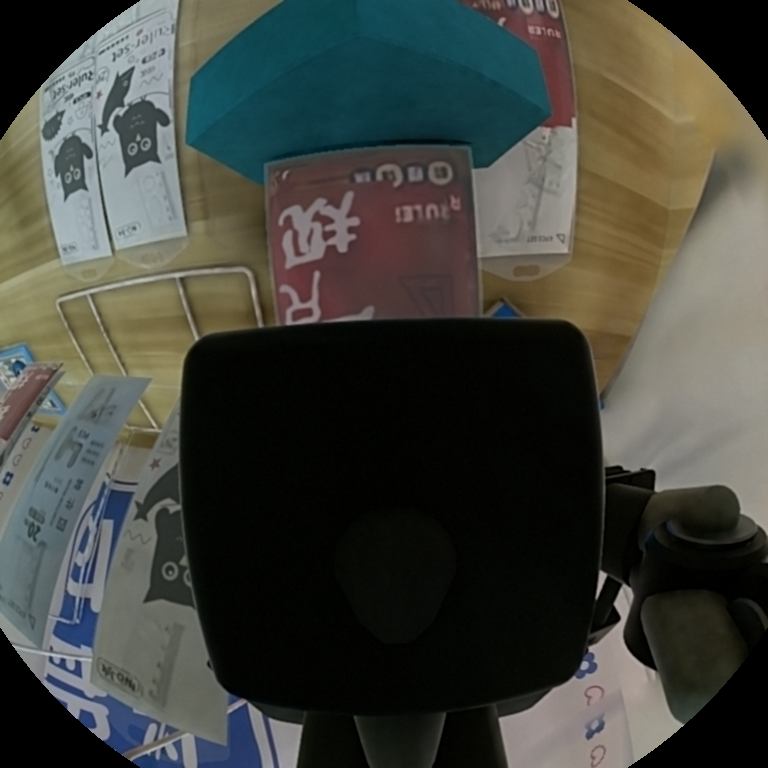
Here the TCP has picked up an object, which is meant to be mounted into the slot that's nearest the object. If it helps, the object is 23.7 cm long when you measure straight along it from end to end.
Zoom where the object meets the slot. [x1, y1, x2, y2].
[130, 30, 540, 440]
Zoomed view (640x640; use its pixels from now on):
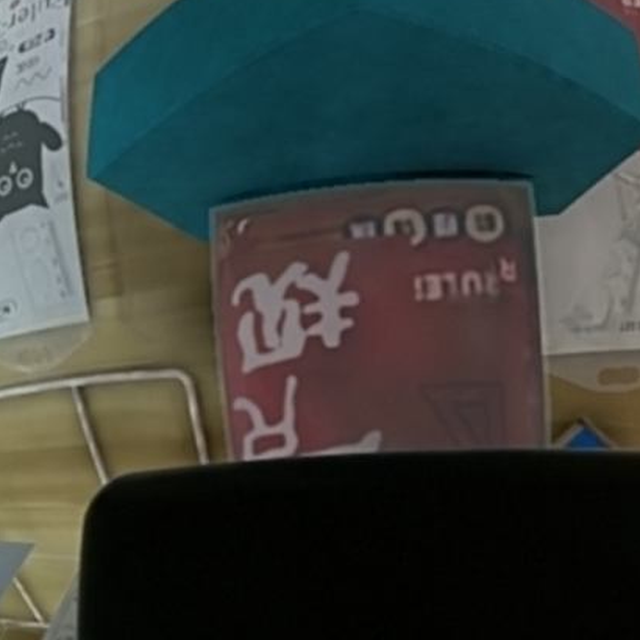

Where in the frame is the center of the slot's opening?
[374, 176]

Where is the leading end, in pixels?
[368, 181]

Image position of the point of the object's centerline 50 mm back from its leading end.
[383, 366]

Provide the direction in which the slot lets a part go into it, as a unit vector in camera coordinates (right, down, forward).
[-0.07, -0.93, -0.36]

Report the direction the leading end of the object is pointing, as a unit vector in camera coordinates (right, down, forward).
[-0.08, -0.95, -0.31]

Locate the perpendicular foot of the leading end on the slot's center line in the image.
[375, 181]

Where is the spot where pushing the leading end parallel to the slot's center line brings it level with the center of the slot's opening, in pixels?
[368, 176]

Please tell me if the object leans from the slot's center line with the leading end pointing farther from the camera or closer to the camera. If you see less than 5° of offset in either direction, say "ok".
ok

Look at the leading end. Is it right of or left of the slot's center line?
left

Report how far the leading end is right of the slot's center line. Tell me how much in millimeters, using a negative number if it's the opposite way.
-2

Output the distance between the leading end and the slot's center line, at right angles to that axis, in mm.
2 mm
